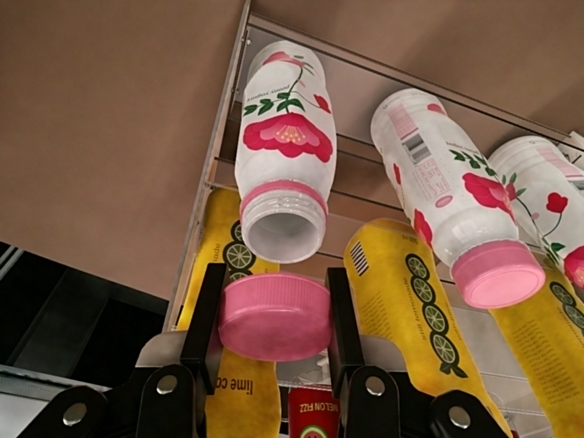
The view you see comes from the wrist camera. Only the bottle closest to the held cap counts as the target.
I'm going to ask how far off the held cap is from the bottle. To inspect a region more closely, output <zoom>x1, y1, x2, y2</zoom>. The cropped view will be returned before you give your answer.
<zoom>180, 180, 400, 400</zoom>
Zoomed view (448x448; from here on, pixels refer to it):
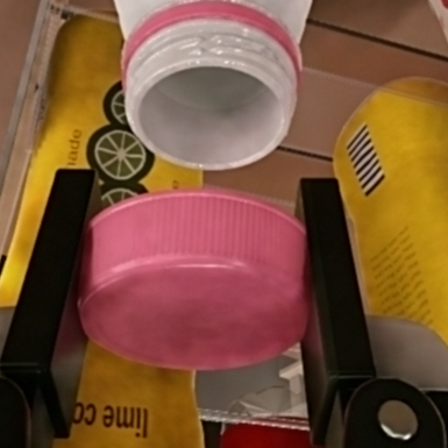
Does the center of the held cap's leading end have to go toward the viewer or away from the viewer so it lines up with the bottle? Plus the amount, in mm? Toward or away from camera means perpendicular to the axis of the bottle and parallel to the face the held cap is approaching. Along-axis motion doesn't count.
away, 1 mm
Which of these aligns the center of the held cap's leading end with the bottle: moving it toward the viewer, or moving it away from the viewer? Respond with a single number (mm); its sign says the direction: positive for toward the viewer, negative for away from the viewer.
-1
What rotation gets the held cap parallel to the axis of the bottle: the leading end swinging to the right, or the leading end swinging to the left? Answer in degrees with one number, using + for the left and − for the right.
0
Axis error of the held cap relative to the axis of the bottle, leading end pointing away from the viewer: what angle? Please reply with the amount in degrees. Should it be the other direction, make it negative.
-1
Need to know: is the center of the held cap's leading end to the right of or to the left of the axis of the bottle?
left
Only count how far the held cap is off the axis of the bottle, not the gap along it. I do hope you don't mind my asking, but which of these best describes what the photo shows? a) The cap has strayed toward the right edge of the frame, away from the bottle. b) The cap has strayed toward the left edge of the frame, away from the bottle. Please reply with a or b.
b
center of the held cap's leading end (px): [197, 258]
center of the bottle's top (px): [210, 119]
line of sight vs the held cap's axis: 60 degrees
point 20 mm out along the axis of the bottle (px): [209, 196]
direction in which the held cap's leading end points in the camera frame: [0.00, -0.70, 0.72]
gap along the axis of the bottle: 34 mm
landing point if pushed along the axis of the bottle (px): [202, 117]
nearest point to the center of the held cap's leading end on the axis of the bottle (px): [208, 260]
